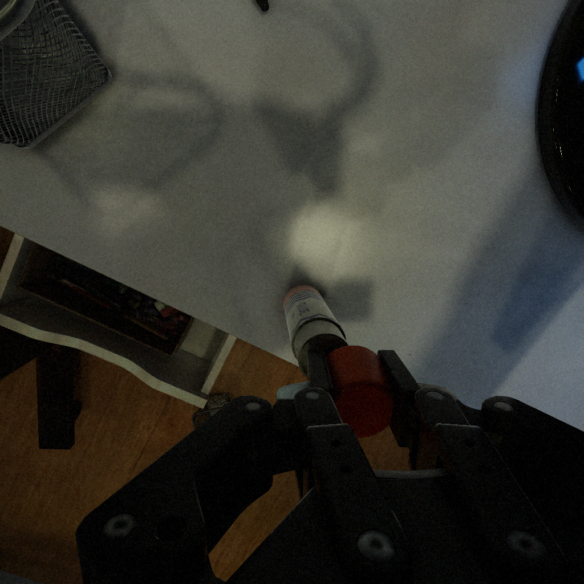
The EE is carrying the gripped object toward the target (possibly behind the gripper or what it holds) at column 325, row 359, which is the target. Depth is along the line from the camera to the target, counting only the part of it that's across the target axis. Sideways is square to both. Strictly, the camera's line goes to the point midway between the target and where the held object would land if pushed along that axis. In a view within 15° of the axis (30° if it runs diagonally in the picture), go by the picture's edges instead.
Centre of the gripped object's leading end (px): (350, 372)
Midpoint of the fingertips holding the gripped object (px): (349, 372)
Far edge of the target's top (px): (335, 382)
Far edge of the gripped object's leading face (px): (361, 395)
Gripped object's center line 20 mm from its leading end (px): (359, 404)
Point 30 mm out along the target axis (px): (338, 391)
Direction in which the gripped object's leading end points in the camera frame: [-0.02, -0.41, 0.91]
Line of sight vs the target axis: 24.0°
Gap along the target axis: 4.6 mm
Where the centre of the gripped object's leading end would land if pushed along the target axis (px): (348, 367)

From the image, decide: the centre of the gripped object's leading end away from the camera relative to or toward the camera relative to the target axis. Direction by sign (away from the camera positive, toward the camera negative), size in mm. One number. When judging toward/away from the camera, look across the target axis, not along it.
8.2

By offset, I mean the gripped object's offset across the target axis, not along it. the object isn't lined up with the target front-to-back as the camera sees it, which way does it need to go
forward, toward the camera

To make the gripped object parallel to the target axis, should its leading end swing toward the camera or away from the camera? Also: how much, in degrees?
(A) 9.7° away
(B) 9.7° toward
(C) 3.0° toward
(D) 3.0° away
A

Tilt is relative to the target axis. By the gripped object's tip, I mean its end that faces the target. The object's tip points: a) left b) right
b

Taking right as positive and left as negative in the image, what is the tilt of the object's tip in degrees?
7.4°
